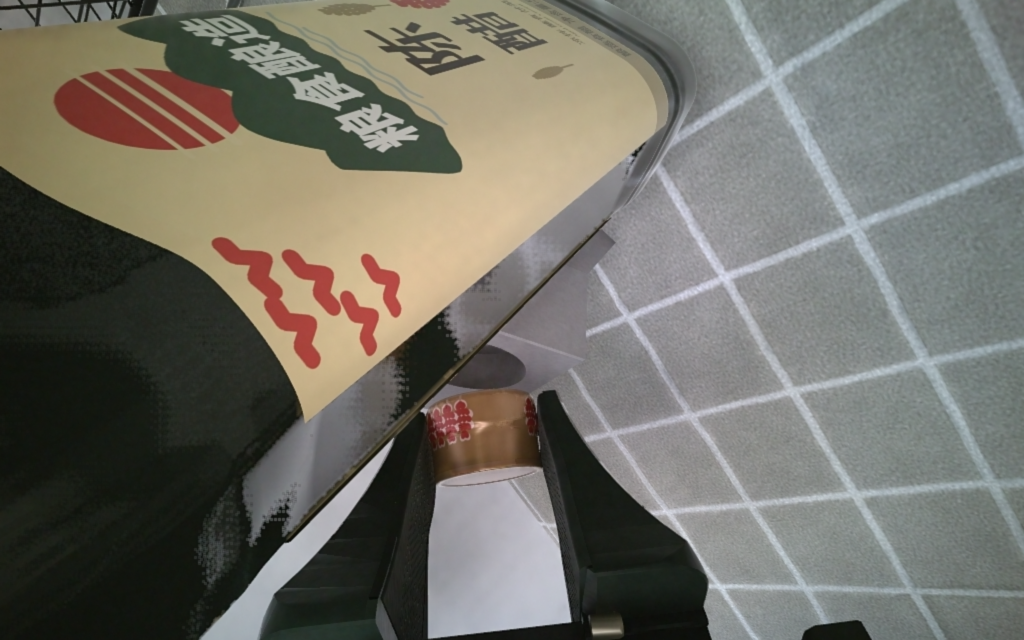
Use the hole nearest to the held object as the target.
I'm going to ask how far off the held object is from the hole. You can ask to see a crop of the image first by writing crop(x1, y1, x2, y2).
crop(370, 240, 610, 480)
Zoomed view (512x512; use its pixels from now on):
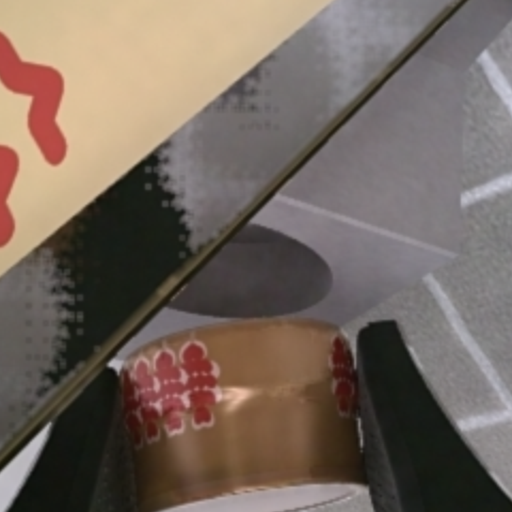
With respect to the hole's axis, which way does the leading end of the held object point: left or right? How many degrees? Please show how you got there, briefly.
Leading end at (234, 350)
20 mm back along its center line: (252, 490)
If it were straight, that would be at (216, 487)
The difference has a component of 36.6 px right
At about 7.24 px/mm, that's 36.6 / 7.24 = 5.1 mm
Its tail end leans asin(5.1 / 20) = 15° that way, so its leading end points left
Final answer: Left, 15°
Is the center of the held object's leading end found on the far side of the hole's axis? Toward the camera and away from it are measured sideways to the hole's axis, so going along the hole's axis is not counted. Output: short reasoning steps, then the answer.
Leading end at (234, 350), hole at (213, 270)
Gap along the axis ≈ 10.1 mm
Pushed straight in, it lands at (243, 287)
Its miss has a component of 12.2 px to the far side
Scale that way ≈ 2.76 px/mm
Offset = 12.2 / 2.76 = 4.4 mm
Final answer: Yes
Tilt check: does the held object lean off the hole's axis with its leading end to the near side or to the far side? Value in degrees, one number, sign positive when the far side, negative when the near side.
-5
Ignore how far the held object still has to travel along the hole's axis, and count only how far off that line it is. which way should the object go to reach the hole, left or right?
left
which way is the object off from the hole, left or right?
right
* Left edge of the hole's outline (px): (93, 254)
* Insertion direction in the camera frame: [0.09, -0.86, 0.50]
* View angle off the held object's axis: 76°
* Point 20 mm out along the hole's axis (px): (194, 402)
